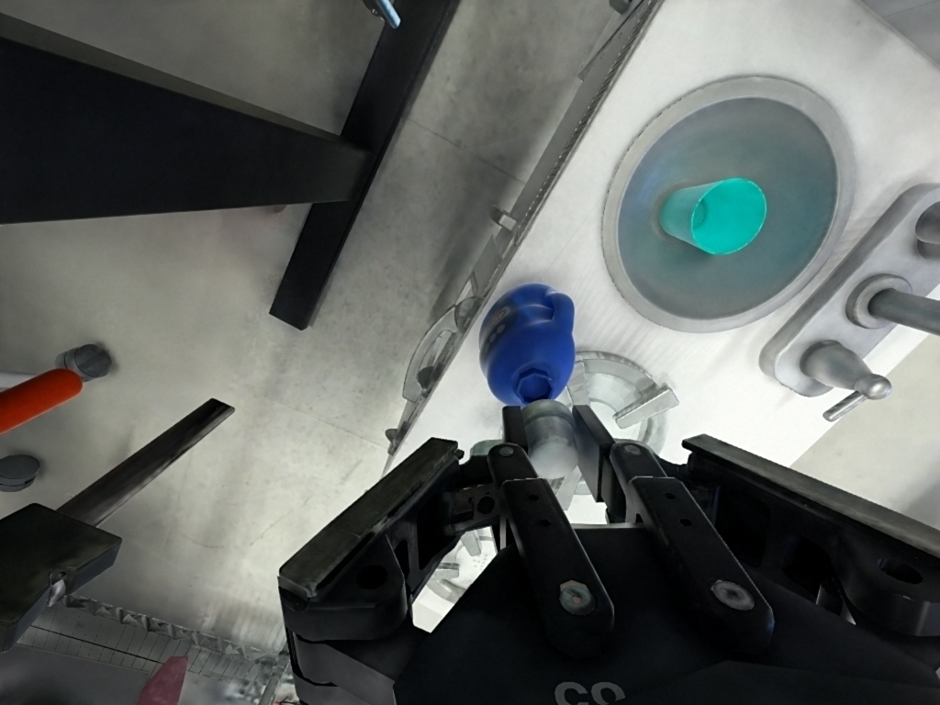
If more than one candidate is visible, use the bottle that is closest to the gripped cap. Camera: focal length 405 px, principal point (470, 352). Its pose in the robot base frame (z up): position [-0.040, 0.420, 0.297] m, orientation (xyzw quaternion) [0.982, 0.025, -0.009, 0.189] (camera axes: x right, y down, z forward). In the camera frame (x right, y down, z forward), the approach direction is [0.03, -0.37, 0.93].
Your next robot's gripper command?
Swing the gripped cap's back end 5° to the near side, pivoting on its leading end. Move the gripped cap 0.0038 m to the far side. Then push it straight on.
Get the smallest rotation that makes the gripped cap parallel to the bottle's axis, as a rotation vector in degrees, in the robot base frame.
[-5, -2, 0]
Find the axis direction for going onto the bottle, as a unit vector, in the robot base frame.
[0.00, 0.00, -1.00]
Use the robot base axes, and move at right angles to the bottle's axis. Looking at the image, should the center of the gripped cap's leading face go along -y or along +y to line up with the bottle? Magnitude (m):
-y, 0.0036 m
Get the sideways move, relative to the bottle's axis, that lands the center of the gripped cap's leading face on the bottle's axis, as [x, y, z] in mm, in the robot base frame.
[1.2, -3.6, 0.0]
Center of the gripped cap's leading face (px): (544, 422)
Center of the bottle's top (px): (535, 390)
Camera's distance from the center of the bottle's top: 21.1 cm
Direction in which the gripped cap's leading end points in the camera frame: [0.00, -0.45, 0.90]
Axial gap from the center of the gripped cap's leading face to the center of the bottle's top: 0.0369 m
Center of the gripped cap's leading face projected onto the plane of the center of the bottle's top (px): (533, 384)
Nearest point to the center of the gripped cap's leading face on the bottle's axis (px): (546, 430)
